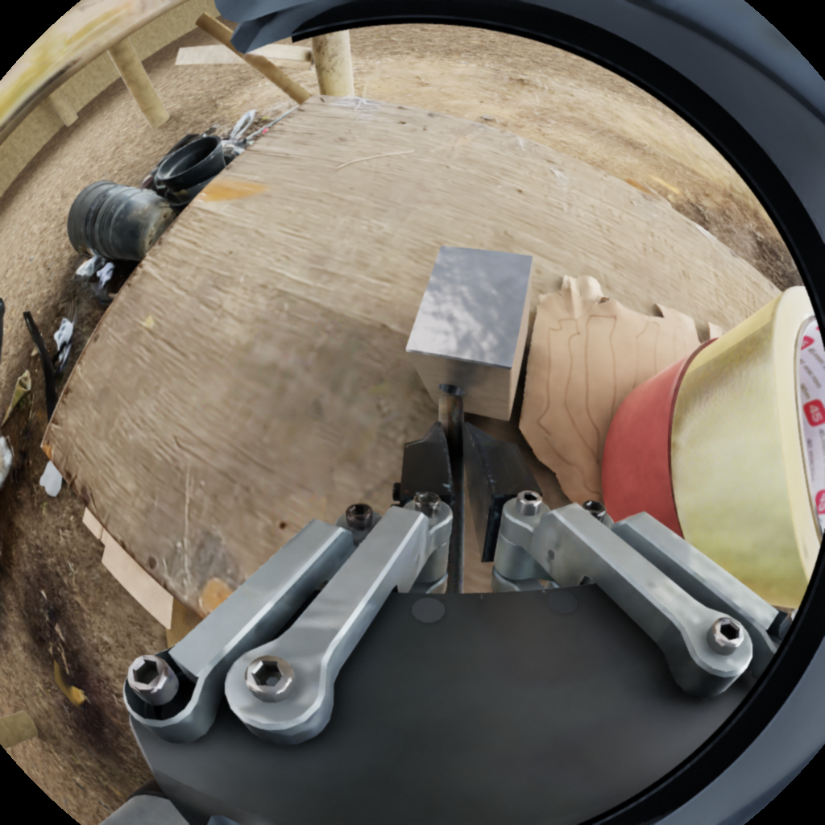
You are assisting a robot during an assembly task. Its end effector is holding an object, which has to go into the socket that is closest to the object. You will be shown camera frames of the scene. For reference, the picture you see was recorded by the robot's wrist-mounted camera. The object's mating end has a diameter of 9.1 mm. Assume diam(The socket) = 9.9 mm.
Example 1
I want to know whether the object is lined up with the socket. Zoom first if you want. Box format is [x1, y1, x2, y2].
[400, 380, 500, 480]
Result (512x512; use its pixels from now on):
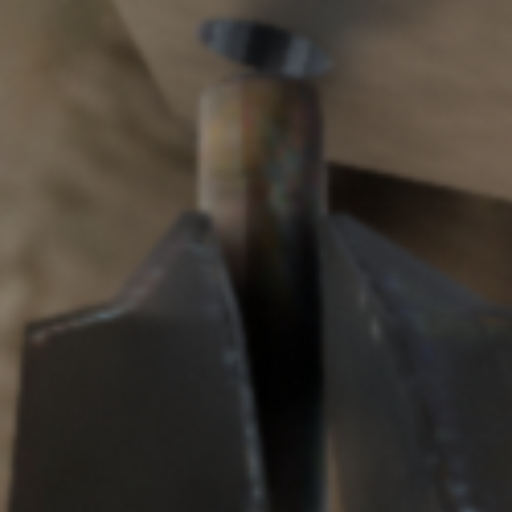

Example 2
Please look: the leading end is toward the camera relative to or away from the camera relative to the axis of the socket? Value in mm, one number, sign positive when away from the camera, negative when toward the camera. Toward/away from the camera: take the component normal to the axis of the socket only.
5.0

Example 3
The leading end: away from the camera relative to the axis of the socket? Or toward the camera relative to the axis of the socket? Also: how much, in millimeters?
5.0 mm away

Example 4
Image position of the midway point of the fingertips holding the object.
(257, 240)

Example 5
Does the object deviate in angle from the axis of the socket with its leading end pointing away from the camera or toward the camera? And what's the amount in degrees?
0°

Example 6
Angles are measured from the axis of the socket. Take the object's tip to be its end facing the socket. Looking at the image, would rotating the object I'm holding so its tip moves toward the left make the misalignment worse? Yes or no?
Yes

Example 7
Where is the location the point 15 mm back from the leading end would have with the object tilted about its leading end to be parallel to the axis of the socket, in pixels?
(207, 275)

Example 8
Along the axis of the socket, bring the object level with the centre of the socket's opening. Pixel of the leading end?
(264, 72)

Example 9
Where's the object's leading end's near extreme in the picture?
(266, 63)

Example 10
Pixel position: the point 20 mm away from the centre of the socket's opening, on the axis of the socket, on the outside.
(187, 316)

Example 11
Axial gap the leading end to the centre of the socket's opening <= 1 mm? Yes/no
yes

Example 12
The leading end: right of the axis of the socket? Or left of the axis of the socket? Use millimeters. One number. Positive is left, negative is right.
-0.6

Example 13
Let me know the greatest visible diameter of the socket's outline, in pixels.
138

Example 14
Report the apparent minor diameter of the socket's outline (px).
46

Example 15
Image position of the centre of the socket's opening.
(263, 48)

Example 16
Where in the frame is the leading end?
(261, 82)

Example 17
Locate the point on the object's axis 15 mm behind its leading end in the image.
(263, 283)
